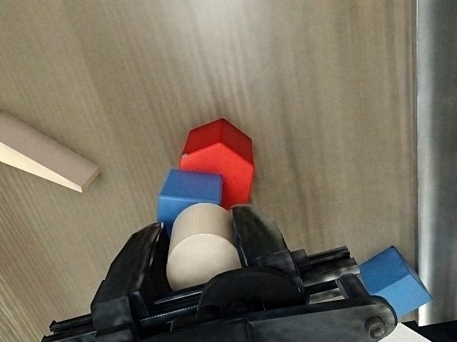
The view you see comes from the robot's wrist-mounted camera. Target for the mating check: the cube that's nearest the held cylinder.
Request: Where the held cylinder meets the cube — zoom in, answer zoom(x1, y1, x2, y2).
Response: zoom(120, 132, 330, 342)
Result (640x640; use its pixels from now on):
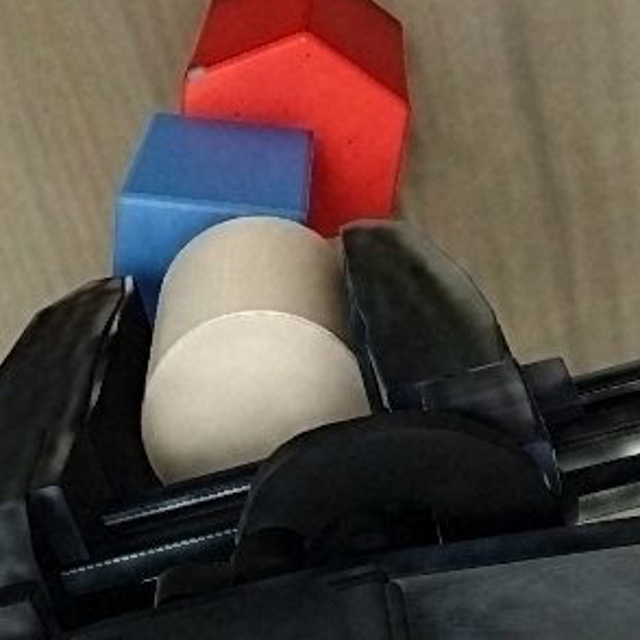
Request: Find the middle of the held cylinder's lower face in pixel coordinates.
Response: (256, 308)
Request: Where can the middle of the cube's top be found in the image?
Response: (203, 291)
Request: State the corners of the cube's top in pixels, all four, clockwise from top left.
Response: (113, 191), (308, 216), (285, 383), (105, 361)
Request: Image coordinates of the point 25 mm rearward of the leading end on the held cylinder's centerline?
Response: (255, 403)
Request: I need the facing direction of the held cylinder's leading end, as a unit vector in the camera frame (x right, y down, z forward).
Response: [-0.06, -0.31, 0.95]
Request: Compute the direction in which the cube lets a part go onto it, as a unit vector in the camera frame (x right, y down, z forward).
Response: [0.03, -0.43, 0.90]
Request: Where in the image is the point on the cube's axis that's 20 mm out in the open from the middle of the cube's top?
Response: (182, 378)
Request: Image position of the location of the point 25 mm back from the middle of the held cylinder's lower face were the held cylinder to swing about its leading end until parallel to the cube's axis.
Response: (238, 424)
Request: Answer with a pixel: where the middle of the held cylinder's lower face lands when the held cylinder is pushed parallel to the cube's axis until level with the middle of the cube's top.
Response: (258, 295)
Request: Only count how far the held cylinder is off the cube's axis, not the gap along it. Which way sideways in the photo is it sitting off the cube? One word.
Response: right
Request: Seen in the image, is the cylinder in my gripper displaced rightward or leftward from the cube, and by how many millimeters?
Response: Rightward, 8.3 mm
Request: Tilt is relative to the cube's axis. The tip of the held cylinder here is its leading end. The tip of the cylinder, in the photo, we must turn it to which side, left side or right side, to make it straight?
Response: right
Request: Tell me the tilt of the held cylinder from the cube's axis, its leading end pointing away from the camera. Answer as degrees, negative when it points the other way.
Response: 8
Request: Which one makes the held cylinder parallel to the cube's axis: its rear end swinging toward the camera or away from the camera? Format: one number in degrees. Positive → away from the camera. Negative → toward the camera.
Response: 8
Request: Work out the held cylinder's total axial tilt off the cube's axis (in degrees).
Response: 9°
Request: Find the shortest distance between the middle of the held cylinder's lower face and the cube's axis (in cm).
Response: 0.84 cm
